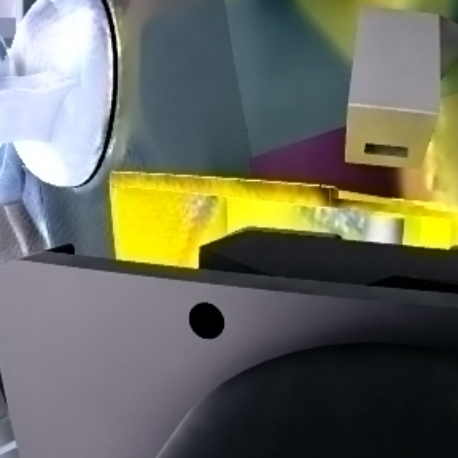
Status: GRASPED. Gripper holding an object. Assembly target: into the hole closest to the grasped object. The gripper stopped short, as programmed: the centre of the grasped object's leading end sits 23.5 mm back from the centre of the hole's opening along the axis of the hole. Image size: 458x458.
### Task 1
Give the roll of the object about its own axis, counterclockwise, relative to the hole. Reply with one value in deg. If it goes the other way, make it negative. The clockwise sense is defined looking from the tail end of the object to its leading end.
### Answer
+5
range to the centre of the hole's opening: 16.6 cm
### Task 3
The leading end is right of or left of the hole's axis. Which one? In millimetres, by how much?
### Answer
right, 0.6 mm
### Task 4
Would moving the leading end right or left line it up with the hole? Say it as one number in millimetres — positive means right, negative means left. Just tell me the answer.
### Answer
-0.6
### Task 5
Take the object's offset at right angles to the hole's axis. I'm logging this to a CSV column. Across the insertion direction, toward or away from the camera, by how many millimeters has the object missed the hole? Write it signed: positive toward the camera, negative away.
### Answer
-4.0
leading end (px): (384, 218)
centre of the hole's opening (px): (387, 150)
